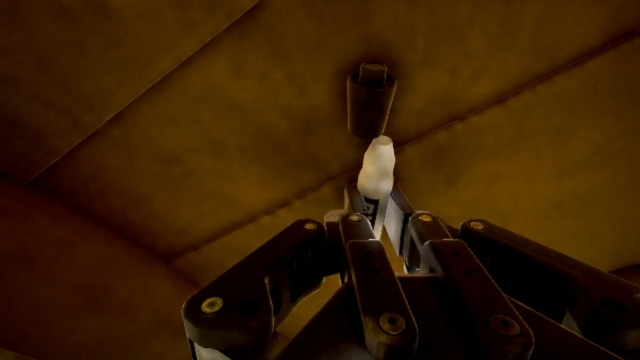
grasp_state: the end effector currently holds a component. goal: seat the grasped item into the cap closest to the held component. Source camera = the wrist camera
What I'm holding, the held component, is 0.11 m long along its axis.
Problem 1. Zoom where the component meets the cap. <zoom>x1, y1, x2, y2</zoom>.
<zoom>320, 100, 440, 220</zoom>
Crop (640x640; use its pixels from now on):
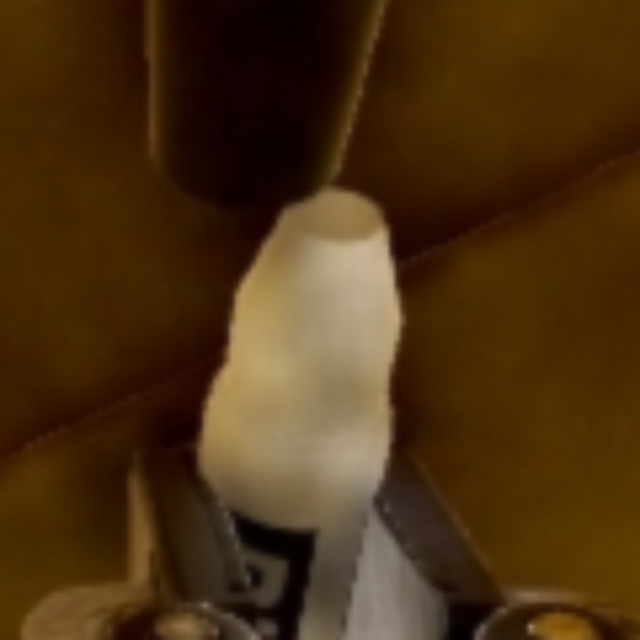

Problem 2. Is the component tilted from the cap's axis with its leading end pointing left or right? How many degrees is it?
0°

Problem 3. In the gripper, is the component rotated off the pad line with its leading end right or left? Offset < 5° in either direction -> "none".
none
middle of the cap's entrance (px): (244, 156)
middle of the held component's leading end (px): (335, 215)
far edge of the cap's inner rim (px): (252, 112)
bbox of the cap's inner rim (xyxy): [154, 111, 335, 206]
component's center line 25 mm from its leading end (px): (294, 438)
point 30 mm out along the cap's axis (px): (209, 434)
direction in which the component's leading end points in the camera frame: [0.02, -0.75, -0.66]
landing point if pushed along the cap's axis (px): (344, 160)
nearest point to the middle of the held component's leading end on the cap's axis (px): (237, 211)
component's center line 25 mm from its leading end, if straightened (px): (296, 440)
